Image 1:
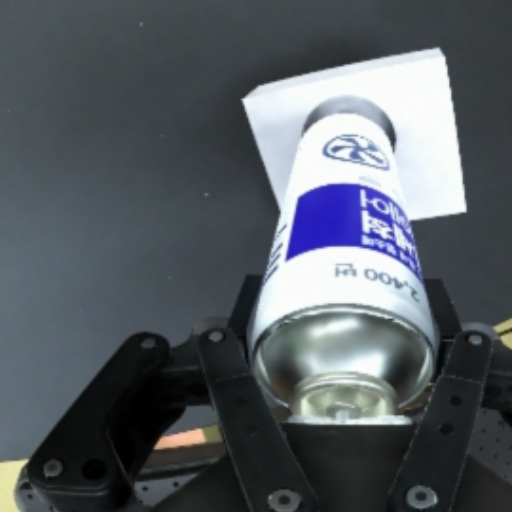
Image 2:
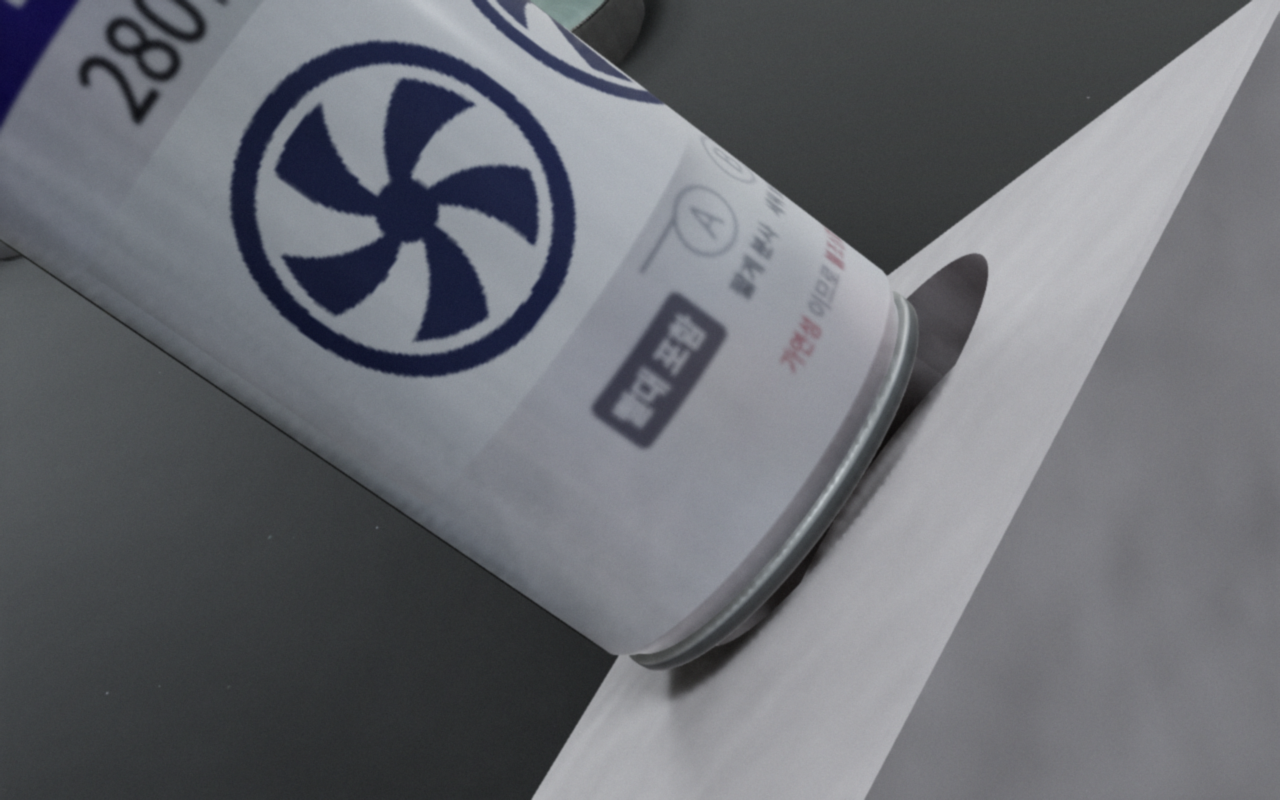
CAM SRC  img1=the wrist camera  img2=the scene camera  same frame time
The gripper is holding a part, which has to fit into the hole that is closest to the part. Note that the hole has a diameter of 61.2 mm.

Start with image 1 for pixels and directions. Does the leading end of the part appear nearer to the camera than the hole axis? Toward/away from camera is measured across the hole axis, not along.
No
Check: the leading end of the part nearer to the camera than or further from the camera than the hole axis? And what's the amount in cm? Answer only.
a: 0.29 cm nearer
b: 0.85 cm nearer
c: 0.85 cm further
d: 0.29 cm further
c
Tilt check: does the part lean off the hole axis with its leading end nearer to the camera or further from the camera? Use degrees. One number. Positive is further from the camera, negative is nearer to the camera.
2
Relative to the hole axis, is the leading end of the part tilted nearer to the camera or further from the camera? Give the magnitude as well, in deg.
2 degrees further
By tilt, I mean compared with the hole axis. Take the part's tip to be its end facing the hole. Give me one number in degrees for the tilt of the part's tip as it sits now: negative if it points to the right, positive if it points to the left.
+6°
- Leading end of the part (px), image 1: (345, 155)
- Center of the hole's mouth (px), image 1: (348, 141)
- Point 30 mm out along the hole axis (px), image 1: (342, 160)
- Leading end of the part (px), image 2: (772, 481)
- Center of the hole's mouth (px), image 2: (838, 447)
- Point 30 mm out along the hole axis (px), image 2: (649, 315)
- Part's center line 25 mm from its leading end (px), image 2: (618, 370)
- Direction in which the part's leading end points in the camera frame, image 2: [0.80, 0.57, 0.20]
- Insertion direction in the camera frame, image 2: [0.82, 0.57, 0.09]
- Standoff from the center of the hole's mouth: 0.45 cm
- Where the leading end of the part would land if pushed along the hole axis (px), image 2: (799, 500)
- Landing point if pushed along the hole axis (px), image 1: (345, 153)
